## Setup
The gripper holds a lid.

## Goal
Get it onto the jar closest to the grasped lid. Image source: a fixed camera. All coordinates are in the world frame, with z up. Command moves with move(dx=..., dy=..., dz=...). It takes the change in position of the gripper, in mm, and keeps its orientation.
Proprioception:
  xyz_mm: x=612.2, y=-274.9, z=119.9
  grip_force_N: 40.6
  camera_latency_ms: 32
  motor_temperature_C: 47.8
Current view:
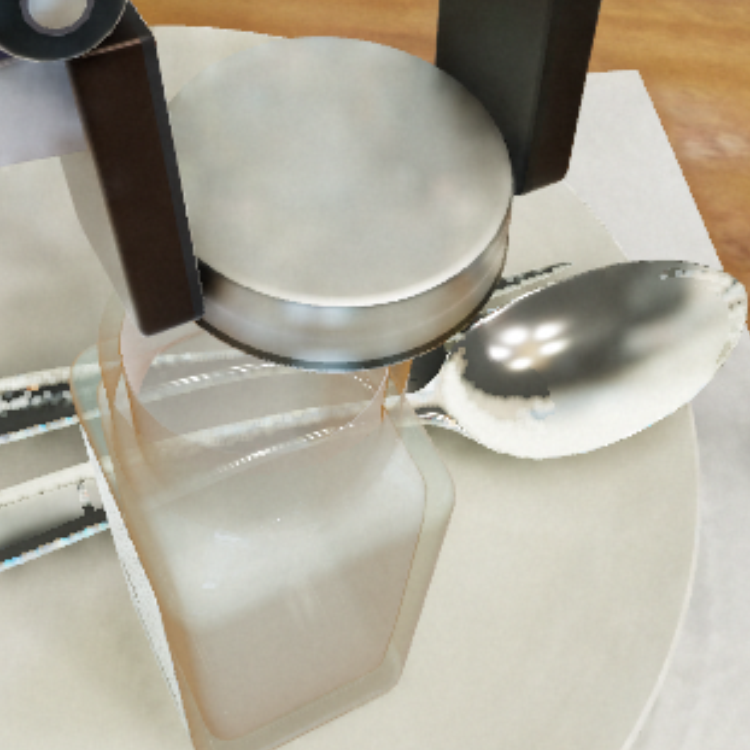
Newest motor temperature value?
47.8 C
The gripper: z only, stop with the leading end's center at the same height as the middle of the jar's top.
move(dx=0.0, dy=0.0, dz=-6.3)
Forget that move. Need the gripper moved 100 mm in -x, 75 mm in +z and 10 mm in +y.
move(dx=-100.0, dy=10.0, dz=75.0)
